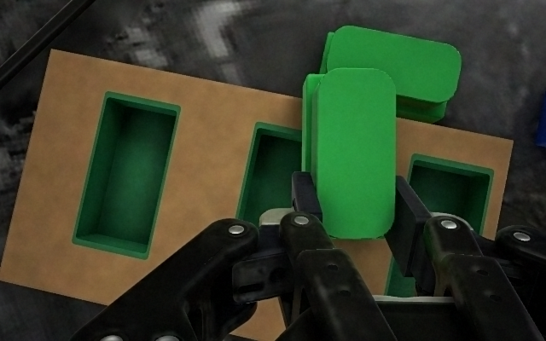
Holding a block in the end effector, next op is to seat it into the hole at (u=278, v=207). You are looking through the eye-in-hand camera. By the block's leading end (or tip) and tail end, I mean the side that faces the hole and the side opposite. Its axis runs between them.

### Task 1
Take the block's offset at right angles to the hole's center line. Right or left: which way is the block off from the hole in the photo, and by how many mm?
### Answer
Right, 25.4 mm
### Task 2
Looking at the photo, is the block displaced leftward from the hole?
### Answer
No
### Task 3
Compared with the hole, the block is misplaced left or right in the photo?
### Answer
Right
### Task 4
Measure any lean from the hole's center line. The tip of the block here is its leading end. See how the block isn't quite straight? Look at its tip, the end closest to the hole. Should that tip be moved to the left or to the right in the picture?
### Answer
Right
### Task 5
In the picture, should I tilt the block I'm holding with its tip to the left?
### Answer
No
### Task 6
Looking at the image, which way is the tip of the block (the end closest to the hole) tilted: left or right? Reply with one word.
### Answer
left
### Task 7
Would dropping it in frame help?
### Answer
Yes
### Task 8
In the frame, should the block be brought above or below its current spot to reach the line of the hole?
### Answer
Below
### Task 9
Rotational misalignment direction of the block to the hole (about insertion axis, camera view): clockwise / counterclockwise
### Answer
counterclockwise
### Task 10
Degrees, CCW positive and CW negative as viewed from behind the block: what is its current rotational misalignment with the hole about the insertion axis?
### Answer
11.1°
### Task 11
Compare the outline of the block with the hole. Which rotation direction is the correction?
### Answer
Clockwise
